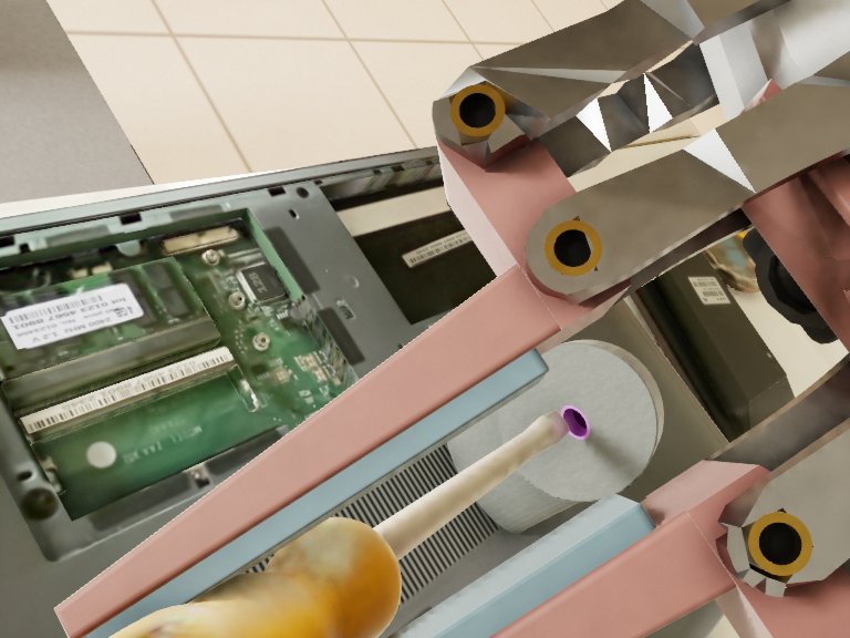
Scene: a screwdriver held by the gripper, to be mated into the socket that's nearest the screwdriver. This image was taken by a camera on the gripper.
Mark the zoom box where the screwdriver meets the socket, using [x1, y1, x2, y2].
[490, 350, 610, 470]
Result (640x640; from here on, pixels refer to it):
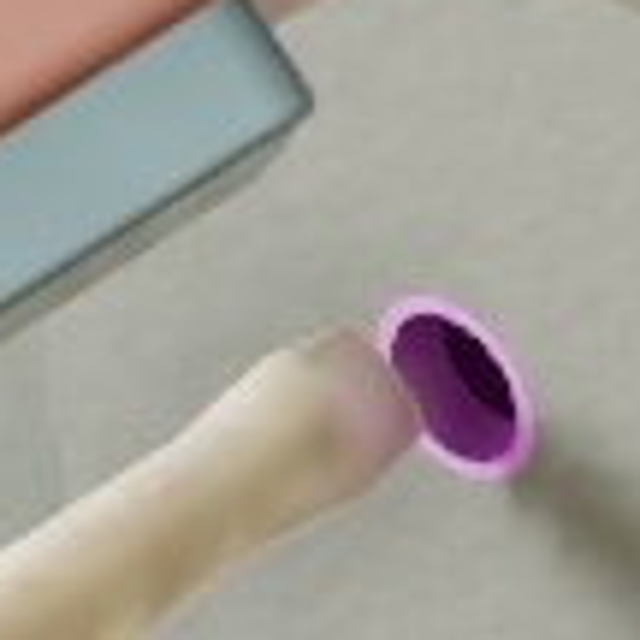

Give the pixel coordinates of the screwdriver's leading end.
(383, 379)

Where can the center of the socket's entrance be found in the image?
(454, 387)

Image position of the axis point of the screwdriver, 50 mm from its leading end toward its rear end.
(116, 580)

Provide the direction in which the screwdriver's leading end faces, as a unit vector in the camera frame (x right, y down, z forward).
[0.40, -0.06, 0.91]

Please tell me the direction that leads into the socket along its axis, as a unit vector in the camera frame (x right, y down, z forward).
[0.36, -0.01, 0.93]

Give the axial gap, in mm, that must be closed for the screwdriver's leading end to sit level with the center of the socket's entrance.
Unclear from nearly end-on: probably 0 to 10 mm. A side view would settle it.

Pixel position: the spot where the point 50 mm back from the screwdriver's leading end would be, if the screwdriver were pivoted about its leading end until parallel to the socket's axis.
(166, 530)

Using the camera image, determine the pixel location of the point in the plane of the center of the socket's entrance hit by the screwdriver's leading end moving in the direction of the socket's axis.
(396, 369)

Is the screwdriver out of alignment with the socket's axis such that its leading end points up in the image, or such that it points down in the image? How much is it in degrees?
up, 2.8°

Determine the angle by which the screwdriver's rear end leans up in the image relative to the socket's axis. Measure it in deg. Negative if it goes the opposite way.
-2.8

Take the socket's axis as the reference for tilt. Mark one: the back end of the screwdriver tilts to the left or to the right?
left

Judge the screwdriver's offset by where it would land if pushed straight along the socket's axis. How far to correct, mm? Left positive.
-3.3 mm

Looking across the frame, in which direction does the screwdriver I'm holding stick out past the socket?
To the left.

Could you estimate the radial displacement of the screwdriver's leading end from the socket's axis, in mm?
3.4 mm
